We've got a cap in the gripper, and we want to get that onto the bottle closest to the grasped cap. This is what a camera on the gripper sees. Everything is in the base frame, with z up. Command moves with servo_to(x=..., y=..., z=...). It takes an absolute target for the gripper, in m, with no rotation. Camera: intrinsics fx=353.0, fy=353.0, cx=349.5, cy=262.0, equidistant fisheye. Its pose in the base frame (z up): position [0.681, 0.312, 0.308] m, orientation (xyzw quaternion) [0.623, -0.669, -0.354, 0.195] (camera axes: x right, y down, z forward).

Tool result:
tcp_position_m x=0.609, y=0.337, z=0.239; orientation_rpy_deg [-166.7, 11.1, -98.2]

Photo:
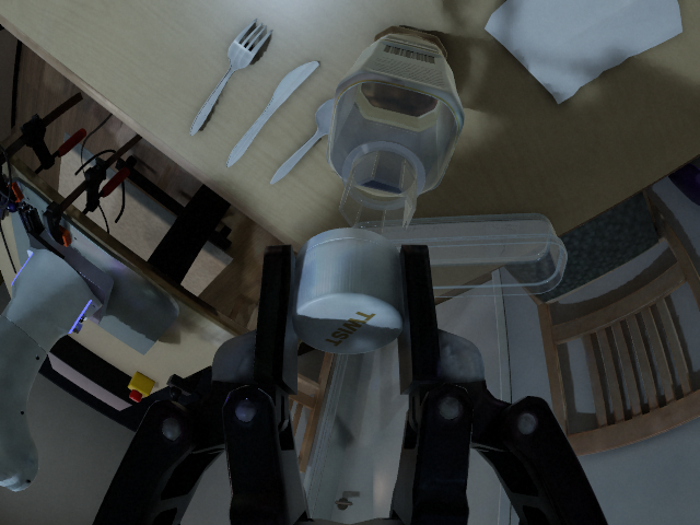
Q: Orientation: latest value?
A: [-166.7, 11.1, -98.2]
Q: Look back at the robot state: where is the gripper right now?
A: x=0.609, y=0.337, z=0.239
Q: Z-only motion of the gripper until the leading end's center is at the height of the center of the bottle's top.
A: servo_to(x=0.609, y=0.337, z=0.214)
